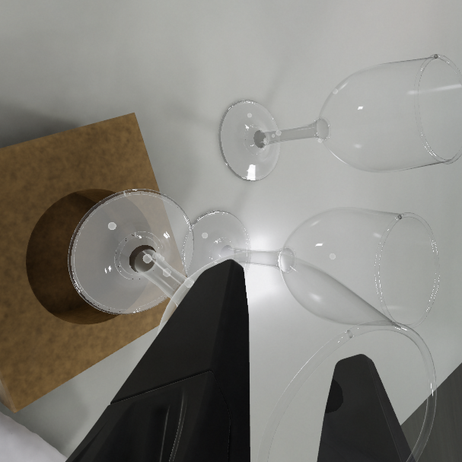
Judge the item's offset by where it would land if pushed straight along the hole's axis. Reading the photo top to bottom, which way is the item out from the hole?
Toward the top

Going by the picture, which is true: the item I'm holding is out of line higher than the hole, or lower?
higher

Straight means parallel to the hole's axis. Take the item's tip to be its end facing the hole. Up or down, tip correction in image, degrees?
Down 15°

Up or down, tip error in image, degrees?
Up 15°

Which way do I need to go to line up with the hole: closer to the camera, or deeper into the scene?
Closer to the camera.

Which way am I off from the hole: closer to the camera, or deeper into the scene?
Deeper into the scene.

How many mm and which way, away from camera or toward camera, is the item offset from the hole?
13 mm away from the camera.

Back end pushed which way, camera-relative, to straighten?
Away from the camera.
